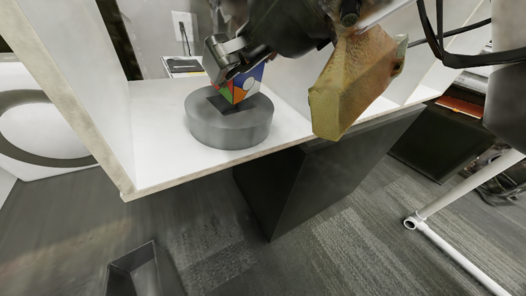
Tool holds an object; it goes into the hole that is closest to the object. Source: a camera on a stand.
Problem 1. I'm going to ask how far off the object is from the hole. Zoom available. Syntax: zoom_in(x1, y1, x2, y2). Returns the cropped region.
zoom_in(180, 50, 280, 150)
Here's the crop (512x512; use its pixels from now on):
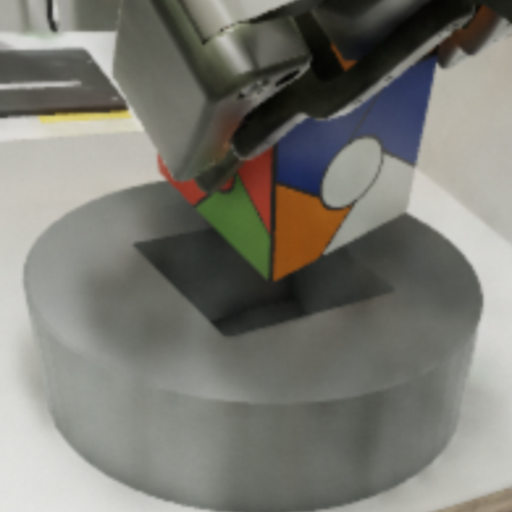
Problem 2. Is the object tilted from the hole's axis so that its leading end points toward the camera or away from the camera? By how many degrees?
17° away
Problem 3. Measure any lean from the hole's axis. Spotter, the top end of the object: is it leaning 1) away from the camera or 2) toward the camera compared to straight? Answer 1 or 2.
2
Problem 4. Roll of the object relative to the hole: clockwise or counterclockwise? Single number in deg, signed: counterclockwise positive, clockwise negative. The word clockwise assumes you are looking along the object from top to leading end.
+8
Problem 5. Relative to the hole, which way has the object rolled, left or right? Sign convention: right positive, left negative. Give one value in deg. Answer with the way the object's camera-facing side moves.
+8
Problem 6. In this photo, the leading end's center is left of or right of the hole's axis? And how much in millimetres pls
6.2 mm right
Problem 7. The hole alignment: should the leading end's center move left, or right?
Left
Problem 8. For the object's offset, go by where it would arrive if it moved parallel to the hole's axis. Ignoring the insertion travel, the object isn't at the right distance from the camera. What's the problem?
It's too far from the camera.
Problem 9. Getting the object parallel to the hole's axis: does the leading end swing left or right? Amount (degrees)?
1° right
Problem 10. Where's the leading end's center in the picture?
[285, 192]
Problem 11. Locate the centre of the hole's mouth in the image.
[264, 267]
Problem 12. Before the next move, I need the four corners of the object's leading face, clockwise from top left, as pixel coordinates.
[157, 172], [298, 112], [409, 212], [270, 285]
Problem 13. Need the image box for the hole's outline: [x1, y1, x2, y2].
[131, 211, 397, 338]
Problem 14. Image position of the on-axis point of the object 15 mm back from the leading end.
[287, 154]
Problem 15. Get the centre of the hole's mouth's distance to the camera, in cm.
28.0 cm
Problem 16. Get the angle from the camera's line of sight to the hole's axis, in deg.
62
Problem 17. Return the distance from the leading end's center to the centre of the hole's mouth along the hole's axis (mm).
11.8
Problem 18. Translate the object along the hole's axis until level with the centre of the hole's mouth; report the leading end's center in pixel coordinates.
[284, 226]
